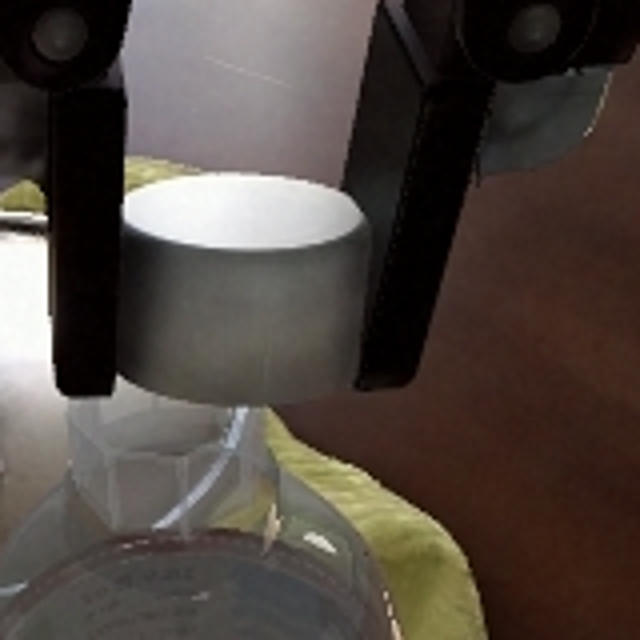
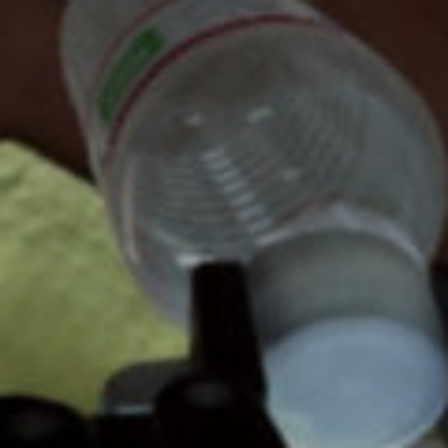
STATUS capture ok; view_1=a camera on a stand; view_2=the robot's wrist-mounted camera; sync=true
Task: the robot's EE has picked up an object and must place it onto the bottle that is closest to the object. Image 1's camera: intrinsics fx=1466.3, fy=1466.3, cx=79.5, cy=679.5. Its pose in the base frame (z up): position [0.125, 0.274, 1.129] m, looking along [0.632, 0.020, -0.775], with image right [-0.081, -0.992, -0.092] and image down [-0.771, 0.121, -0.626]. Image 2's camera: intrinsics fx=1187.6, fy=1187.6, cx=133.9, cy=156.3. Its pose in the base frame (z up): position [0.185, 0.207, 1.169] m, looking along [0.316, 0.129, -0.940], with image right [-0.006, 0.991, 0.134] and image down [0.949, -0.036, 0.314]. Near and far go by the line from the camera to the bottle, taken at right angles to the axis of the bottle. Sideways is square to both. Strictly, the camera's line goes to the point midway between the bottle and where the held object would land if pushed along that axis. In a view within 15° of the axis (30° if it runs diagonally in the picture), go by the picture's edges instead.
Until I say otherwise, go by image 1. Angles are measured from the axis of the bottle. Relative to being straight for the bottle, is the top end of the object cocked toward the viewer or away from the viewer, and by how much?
Away from the viewer, 16°

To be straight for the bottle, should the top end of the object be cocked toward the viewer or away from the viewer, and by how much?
Toward the viewer, 16°

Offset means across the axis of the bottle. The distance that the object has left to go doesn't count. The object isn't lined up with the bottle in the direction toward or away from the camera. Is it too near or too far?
Too near

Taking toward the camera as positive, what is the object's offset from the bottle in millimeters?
2.8 mm

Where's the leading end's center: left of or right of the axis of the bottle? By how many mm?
Right, 8.2 mm

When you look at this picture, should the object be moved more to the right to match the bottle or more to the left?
left
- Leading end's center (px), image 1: [232, 354]
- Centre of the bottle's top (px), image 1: [165, 397]
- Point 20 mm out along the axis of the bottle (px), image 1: [156, 257]
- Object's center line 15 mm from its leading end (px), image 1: [241, 225]
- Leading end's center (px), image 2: [326, 309]
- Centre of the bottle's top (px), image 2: [359, 305]
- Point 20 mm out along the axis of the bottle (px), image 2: [405, 368]
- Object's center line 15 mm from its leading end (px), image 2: [343, 384]
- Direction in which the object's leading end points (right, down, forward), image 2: [-0.02, -0.56, 0.83]
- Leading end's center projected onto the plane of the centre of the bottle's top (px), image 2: [310, 286]
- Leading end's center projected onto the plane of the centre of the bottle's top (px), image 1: [233, 408]
